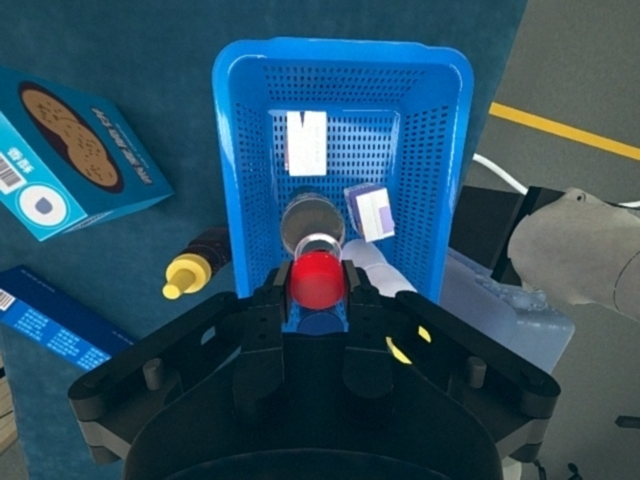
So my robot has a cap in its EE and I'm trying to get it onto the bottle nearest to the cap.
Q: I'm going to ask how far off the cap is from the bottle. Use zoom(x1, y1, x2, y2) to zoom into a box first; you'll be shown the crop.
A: zoom(270, 220, 370, 320)
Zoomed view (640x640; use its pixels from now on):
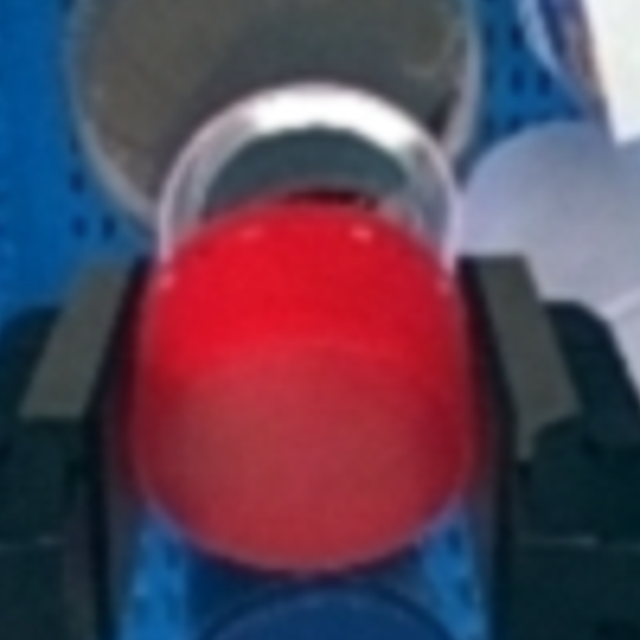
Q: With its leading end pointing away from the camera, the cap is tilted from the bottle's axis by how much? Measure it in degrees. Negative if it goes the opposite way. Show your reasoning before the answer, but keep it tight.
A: Leading end at [303, 332]
10 mm back along its center line: [303, 405]
If it were straight, that would be at [311, 380]
The difference has a component of 24.6 px away from the camera
At about 10.14 px/mm, that's 24.6 / 10.14 = 2.4 mm
Its rear end leans asin(2.4 / 10) = 14° that way, so its leading end points towards the camera
So: -14
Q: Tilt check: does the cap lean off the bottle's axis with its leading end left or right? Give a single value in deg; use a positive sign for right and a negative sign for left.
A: 7
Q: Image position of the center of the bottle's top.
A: [324, 291]
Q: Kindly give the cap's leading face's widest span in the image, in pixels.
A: 324
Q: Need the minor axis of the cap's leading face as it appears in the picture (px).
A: 250
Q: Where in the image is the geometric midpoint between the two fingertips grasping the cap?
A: [304, 371]
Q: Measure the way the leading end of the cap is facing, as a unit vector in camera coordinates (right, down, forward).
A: [-0.01, -0.54, 0.84]
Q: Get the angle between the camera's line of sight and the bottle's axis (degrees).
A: 24
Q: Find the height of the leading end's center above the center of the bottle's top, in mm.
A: 9.1
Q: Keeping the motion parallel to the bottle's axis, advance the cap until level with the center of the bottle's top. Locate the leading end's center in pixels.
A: [296, 294]
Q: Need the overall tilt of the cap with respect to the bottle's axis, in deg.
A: 16
